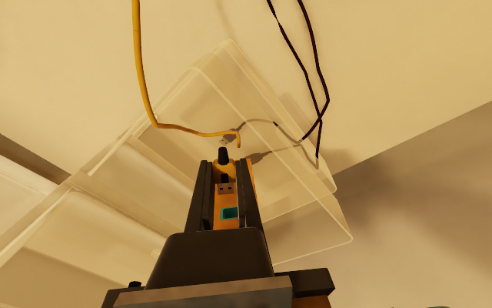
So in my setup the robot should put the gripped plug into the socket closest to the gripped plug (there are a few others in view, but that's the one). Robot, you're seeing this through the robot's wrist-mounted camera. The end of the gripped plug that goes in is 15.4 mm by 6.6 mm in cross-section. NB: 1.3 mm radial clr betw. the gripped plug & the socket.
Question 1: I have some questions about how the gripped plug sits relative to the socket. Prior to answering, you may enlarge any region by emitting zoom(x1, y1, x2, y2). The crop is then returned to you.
zoom(170, 140, 290, 260)
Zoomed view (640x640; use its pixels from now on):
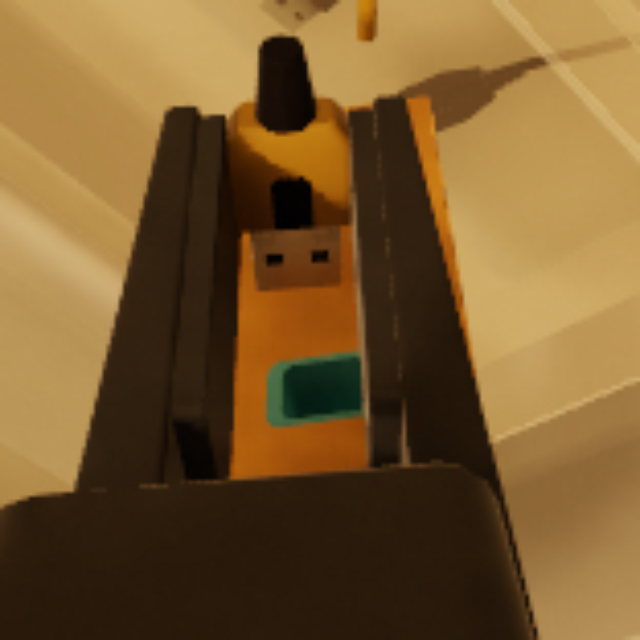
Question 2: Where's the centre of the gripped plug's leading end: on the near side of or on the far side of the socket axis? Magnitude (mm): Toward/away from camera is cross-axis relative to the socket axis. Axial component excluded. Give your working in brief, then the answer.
Leading end at (299,277), socket at (343,384)
Gap along the axis ≈ 16.2 mm
Pushed straight in, it lands at (317,351)
Its miss has a component of 38.7 px to the far side
Scale that way ≈ 5.47 px/mm
Offset = 38.7 / 5.47 = 7.1 mm
Answer: Far side, 7.1 mm
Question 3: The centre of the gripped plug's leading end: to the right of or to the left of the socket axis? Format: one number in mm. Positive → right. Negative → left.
-2.5
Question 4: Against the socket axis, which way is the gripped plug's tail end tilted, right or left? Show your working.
Leading end at (299,277)
30 mm back along its center line: (286,108)
If it were straight, that would be at (257,108)
The difference has a component of 27.5 px right
At about 8.25 px/mm, that's 27.5 / 8.25 = 3.3 mm
Its tail end leans asin(3.3 / 30) = 6° that way, so its leading end points left
Answer: Right
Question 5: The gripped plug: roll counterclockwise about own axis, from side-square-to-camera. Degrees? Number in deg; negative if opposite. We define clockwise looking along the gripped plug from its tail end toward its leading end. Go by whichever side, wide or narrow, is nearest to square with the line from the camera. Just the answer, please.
-2
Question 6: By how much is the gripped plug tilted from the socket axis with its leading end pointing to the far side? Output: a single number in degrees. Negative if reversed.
+2
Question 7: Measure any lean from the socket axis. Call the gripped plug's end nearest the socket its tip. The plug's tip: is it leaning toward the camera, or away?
away
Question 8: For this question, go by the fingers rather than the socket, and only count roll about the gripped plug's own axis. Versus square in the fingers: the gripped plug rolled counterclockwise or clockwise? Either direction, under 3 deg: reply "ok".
ok
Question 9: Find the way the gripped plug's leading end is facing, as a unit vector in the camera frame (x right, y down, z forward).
[-0.01, 0.81, 0.59]
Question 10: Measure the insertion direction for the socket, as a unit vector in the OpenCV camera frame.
[0.11, 0.81, 0.58]
